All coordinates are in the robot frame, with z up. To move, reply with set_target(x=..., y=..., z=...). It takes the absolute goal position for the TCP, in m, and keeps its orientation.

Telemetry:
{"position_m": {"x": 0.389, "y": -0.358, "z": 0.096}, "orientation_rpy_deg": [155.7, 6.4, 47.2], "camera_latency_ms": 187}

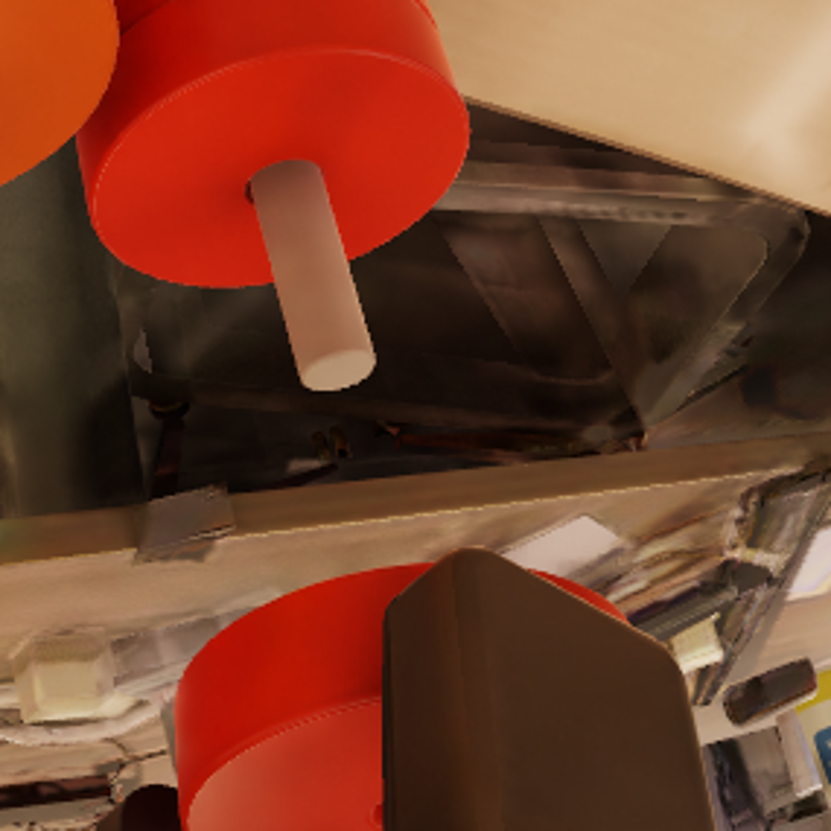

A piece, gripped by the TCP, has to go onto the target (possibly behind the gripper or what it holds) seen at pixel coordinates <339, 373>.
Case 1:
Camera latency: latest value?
187 ms
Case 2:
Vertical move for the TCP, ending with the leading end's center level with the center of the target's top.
set_target(x=0.389, y=-0.358, z=0.067)
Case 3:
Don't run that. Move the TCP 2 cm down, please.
set_target(x=0.389, y=-0.358, z=0.076)
